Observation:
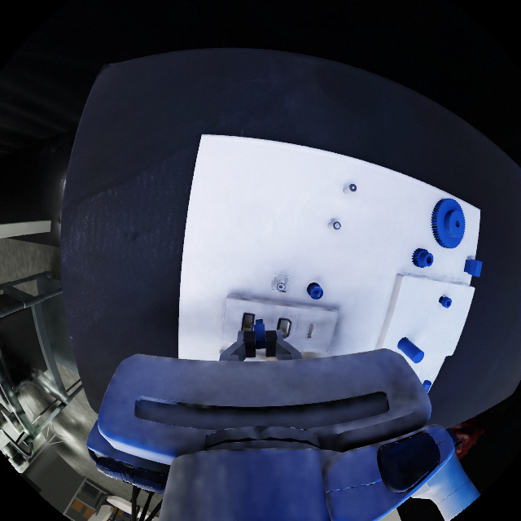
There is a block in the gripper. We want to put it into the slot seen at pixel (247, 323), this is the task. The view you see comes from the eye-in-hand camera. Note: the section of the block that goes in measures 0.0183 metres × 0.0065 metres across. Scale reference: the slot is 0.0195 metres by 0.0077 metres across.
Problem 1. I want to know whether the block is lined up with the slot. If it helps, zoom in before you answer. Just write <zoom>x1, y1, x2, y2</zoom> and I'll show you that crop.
<zoom>220, 280, 320, 380</zoom>
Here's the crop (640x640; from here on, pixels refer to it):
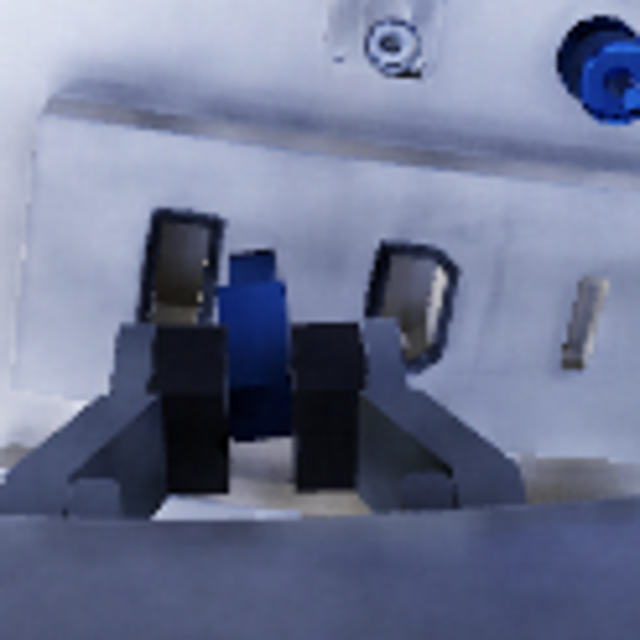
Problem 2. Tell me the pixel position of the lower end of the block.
(260, 301)
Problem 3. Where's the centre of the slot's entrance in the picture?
(179, 279)
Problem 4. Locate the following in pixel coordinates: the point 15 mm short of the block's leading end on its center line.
(260, 362)
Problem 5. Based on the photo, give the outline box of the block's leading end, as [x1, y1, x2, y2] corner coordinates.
[229, 248, 290, 352]
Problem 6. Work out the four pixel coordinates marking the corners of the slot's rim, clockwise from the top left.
(162, 220), (211, 227), (195, 336), (147, 329)
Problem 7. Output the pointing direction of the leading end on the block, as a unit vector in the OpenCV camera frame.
[0.00, -0.30, 0.95]
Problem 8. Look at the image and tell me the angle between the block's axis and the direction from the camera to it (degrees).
34.9
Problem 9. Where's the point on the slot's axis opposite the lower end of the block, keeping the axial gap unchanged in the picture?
(173, 316)
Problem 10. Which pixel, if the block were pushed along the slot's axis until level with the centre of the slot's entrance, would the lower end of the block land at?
(261, 265)
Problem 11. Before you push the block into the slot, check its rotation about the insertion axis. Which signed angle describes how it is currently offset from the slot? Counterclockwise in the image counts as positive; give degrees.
+16.5°
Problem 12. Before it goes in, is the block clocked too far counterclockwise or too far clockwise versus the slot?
counterclockwise
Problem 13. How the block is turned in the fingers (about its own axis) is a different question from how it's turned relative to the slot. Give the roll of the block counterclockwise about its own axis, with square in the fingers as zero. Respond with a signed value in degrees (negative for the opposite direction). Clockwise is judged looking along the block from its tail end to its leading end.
6.8
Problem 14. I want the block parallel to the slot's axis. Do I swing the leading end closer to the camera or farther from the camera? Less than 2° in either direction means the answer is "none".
farther
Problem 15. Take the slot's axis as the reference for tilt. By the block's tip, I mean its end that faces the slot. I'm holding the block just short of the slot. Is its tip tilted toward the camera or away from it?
Toward the camera.
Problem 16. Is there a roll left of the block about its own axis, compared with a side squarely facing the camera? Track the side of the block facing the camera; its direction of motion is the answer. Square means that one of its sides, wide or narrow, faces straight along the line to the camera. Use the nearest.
yes
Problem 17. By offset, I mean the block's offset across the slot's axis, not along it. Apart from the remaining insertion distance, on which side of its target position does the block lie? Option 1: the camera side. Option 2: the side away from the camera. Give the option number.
1
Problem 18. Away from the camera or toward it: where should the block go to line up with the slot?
Away from it
